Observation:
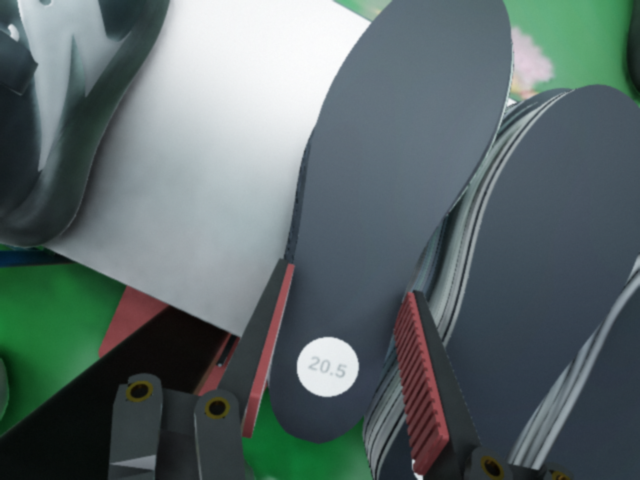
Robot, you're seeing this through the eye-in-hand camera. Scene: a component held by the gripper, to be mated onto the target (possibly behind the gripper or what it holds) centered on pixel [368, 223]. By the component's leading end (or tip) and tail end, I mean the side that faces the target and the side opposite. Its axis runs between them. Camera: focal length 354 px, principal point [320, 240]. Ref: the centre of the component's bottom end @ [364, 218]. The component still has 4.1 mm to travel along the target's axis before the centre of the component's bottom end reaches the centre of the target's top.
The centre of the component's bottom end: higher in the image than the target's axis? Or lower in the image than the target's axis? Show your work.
Leading end at [364, 218], target at [368, 223]
Gap along the axis ≈ 4.1 mm
Pushed straight on, it lands at [363, 217]
Its miss has a component of 6.1 px up in the image
Scale that way ≈ 2.07 px/mm
Offset = 6.1 / 2.07 = 2.9 mm
Answer: Higher
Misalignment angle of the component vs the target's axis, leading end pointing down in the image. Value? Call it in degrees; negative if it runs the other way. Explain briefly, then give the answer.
Leading end at [364, 218]
10 mm back along its center line: [367, 219]
If it were straight, that would be at [367, 219]
The difference has a component of 0.6 px up in the image
At about 2.26 px/mm, that's 0.6 / 2.26 = 0.3 mm
Its tail end leans asin(0.3 / 10) = 2° that way, so its leading end points down in the image
Answer: 2
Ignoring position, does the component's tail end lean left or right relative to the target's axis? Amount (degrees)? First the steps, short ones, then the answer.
Leading end at [364, 218]
10 mm back along its center line: [367, 219]
If it were straight, that would be at [367, 219]
The difference has a component of 0.1 px left
At about 2.26 px/mm, that's 0.1 / 2.26 = 0.0 mm
Its tail end leans asin(0.0 / 10) = 0° that way
Answer: 0°
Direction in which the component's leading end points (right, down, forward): [-0.01, -0.12, 0.99]
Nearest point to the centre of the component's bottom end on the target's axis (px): [369, 224]
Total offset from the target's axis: 3.8 mm
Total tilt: 2°
